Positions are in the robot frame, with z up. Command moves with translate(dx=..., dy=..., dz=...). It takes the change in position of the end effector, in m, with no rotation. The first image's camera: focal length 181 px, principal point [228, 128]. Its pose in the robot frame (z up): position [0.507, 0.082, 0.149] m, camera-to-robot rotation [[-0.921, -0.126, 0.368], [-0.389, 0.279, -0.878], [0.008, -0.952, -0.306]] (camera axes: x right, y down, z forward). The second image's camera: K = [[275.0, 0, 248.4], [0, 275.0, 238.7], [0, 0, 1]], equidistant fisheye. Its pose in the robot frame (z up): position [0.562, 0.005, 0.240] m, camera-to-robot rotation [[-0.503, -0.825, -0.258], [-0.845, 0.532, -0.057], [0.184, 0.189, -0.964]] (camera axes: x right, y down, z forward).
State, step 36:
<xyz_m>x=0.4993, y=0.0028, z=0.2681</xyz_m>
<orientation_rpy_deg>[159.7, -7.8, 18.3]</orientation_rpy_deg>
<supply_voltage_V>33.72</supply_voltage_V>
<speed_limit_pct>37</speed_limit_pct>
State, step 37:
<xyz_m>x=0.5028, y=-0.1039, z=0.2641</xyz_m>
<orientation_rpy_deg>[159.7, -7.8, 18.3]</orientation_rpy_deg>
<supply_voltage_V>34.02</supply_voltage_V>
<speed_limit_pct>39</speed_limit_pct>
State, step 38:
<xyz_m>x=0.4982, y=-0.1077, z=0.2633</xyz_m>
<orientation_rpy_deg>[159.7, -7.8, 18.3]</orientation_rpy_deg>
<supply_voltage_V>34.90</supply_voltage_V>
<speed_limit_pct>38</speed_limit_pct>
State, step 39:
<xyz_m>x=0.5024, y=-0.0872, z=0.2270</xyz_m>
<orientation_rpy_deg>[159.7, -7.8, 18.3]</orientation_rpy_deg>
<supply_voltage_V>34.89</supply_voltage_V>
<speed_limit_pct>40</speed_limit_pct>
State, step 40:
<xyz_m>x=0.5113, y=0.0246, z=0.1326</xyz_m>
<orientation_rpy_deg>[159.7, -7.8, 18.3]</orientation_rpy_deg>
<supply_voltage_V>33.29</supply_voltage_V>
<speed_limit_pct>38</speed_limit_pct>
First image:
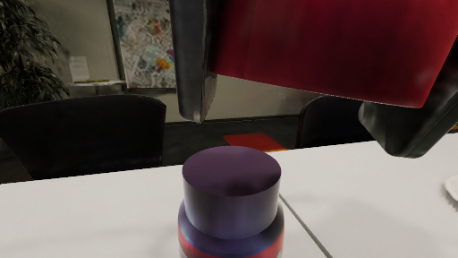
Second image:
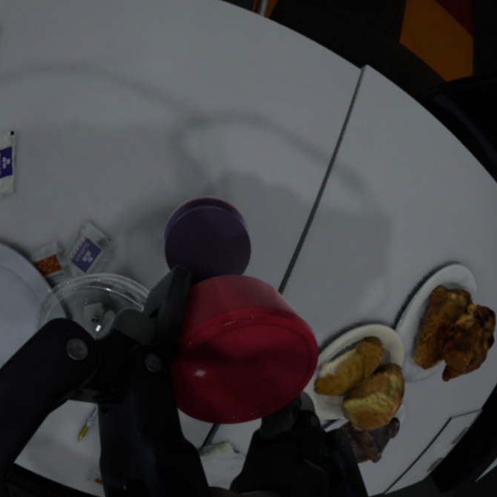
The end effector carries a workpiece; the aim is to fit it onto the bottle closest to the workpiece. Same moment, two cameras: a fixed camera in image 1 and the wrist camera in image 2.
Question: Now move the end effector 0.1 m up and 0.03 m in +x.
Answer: translate(dx=0.0300, dy=0.0000, dz=0.1000)
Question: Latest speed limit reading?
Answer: 38%
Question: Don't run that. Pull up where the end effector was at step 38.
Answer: x=0.4982, y=-0.1077, z=0.2633
